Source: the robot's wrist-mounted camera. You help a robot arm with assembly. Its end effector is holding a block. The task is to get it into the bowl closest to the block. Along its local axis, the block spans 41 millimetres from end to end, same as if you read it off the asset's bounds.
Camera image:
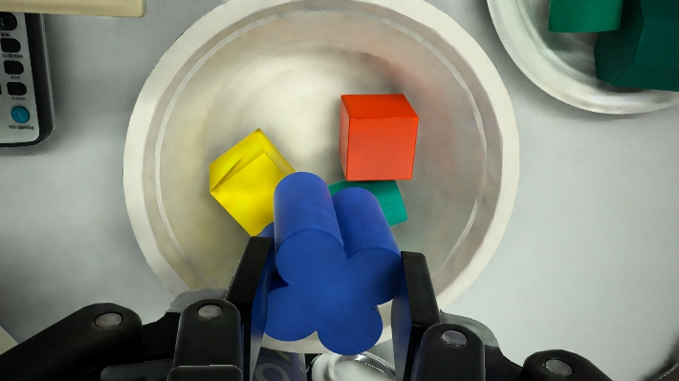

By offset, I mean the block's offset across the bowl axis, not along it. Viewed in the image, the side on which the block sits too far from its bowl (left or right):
Left
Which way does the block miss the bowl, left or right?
left
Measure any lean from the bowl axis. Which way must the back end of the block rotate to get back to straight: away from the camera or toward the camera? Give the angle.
Toward the camera, 2°
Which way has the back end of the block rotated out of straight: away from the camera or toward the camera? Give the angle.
Away from the camera, 2°
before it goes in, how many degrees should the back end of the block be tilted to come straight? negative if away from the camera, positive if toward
+2°
